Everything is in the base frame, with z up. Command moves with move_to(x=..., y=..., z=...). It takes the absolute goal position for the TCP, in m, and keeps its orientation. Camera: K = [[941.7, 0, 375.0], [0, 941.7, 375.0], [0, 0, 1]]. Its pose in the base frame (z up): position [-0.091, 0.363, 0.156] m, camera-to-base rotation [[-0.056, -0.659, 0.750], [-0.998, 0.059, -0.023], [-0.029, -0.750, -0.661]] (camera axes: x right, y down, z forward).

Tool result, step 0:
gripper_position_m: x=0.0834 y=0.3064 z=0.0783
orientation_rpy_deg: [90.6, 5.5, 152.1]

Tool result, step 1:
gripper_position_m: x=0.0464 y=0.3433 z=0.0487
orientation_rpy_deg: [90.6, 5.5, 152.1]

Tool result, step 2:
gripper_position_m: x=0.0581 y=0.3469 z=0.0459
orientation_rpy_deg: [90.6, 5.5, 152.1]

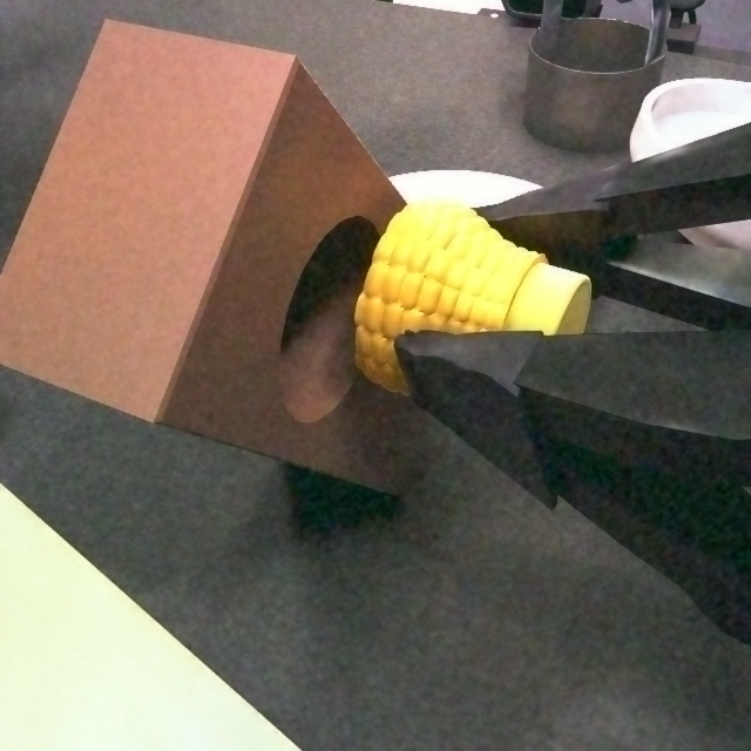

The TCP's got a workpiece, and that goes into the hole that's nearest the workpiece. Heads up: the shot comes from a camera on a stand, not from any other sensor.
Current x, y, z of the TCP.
x=0.0581 y=0.3469 z=0.0459

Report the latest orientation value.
[90.6, 5.5, 152.1]

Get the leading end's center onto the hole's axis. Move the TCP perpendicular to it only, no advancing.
move_to(x=0.0444, y=0.3551, z=0.0472)

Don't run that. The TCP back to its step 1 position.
move_to(x=0.0464, y=0.3433, z=0.0487)
